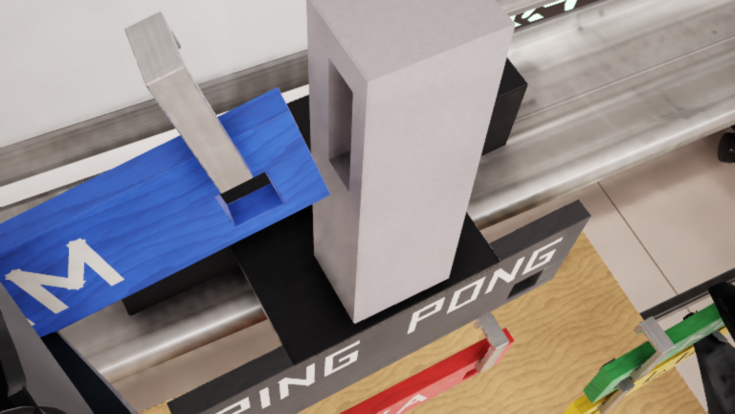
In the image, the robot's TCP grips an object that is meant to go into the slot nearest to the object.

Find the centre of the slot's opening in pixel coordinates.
(339, 129)

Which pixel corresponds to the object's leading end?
(306, 144)

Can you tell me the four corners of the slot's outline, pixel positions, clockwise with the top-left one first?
(328, 57), (353, 92), (349, 192), (328, 160)

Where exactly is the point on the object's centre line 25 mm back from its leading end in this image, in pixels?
(211, 191)

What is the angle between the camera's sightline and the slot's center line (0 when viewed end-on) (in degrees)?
73

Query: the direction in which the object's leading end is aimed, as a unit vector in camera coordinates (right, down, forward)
[0.89, -0.45, 0.04]

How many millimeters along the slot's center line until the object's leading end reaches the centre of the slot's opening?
9.2 mm

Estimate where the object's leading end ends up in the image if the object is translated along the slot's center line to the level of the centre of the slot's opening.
(340, 130)

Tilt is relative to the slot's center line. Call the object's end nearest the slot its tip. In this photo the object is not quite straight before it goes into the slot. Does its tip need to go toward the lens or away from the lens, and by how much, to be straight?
Away from the lens, 14°

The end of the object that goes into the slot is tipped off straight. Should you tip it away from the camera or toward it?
away

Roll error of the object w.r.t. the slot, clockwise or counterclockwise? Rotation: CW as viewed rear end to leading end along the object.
Counterclockwise
